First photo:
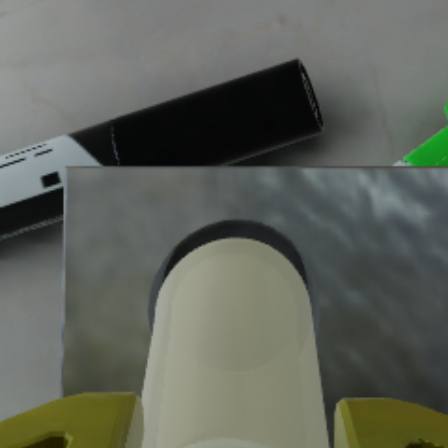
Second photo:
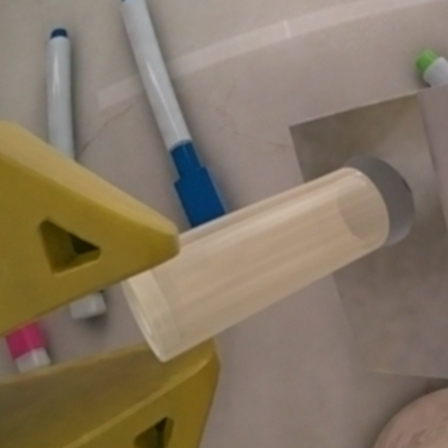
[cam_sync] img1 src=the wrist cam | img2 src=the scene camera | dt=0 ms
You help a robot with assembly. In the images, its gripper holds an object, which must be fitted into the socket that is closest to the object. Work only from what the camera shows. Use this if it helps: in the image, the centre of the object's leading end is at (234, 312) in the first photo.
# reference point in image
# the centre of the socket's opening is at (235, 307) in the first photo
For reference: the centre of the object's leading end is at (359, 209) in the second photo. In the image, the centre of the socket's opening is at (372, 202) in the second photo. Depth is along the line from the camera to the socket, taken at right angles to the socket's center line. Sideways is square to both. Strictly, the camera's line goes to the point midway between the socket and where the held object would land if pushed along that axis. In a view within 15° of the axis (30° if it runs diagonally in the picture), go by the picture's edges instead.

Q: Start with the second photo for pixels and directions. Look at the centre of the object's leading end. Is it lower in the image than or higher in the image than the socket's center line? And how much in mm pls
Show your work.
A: Leading end at (359, 209), socket at (372, 202)
Gap along the axis ≈ 4.0 mm
Pushed straight in, it lands at (371, 202)
Its miss has a component of 0.7 px up in the image
Scale that way ≈ 5.55 px/mm
Offset = 0.7 / 5.55 = 0.1 mm
Answer: 0.1 mm higher
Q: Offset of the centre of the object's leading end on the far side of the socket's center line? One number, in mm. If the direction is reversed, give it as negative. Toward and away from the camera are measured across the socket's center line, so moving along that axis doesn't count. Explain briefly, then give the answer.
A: Leading end at (359, 209), socket at (372, 202)
Gap along the axis ≈ 4.0 mm
Pushed straight in, it lands at (371, 202)
Its miss has a component of 0.4 px farther from the camera
Scale that way ≈ 4.35 px/mm
Offset = 0.4 / 4.35 = 0.1 mm
Answer: 0.1
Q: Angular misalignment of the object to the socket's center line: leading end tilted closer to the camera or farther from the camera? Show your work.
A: If it were straight, the object would be seen about 40° from end-on
It's seen about 55° from end-on
Its back end leans 55 - 40 = 15° farther from the camera, so its leading end points closer to the camera
Answer: Closer
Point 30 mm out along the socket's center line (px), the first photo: (233, 344)
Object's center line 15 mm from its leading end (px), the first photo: (232, 378)
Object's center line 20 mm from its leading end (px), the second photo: (261, 254)
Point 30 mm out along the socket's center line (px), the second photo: (254, 273)
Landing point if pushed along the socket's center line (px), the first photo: (234, 308)
